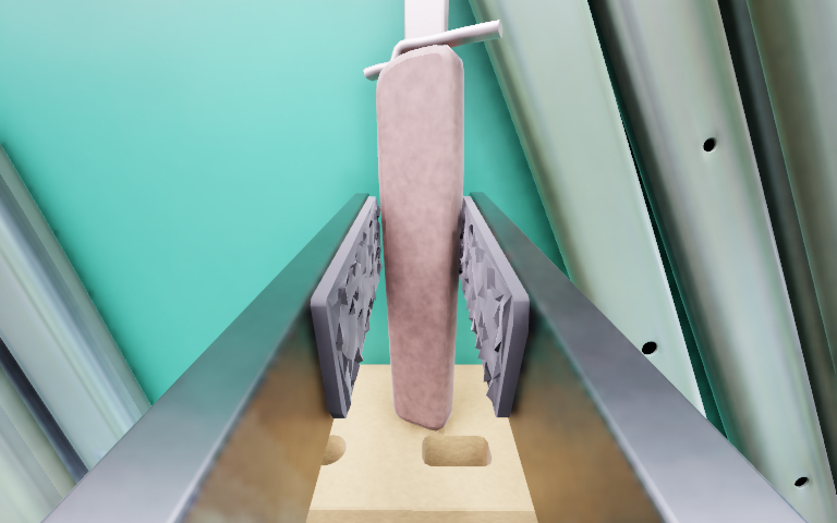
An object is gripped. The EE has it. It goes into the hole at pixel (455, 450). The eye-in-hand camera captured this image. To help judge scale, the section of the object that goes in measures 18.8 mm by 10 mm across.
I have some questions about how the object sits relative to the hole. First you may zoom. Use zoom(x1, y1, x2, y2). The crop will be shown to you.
zoom(280, 230, 570, 520)
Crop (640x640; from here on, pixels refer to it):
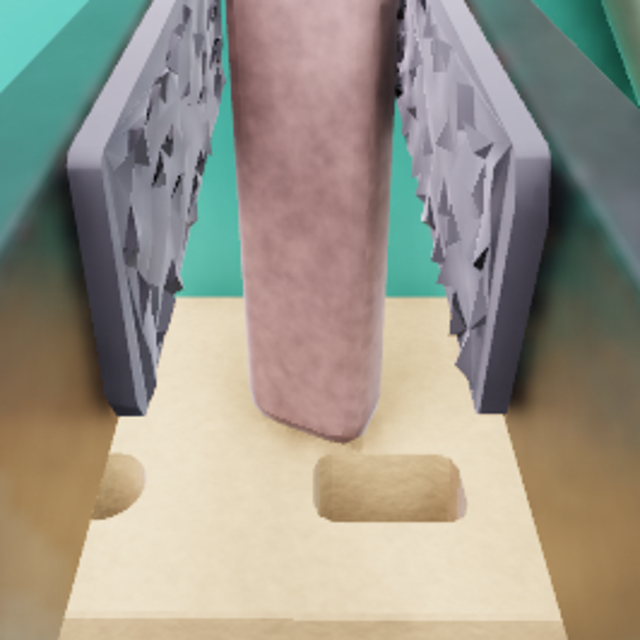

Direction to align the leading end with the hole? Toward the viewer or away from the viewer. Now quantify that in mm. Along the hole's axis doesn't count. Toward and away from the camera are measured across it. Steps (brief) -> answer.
Leading end at (315, 416), hole at (388, 486)
Gap along the axis ≈ 0.3 mm
Pushed straight in, it lands at (315, 418)
Its miss has a component of 64.4 px away from the viewer
Scale that way ≈ 5.66 px/mm
Offset = 64.4 / 5.66 = 11.4 mm
=> 11.4 mm toward

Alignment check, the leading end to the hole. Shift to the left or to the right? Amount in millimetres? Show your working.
Leading end at (315, 416), hole at (388, 486)
Gap along the axis ≈ 0.3 mm
Pushed straight in, it lands at (315, 418)
Its miss has a component of 73.2 px to the left
Scale that way ≈ 7.27 px/mm
Offset = 73.2 / 7.27 = 10.1 mm
=> 10.1 mm right

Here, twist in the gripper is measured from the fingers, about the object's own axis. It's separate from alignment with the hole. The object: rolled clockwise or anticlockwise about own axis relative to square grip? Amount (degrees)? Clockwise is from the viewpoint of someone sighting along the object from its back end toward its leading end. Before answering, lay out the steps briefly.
Across its leading end, its midline runs from (268, 400) to (364, 433)
Square in the fingers, that would run from (262, 416) to (368, 416)
So it's rolled about 25° clockwise
=> 25° clockwise

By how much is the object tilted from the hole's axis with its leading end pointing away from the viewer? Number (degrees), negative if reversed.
0

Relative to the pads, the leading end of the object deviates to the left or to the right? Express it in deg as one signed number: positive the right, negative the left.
0

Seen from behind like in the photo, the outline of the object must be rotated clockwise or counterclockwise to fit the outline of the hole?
counterclockwise

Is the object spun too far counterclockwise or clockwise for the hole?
Clockwise

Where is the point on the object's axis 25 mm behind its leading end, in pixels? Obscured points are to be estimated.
(314, 263)

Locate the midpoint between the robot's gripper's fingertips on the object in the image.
(308, 9)

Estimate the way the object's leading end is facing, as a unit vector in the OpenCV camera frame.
[0.01, 0.97, 0.25]

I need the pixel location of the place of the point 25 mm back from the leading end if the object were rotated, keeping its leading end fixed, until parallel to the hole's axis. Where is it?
(314, 262)

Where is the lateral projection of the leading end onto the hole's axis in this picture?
(388, 484)
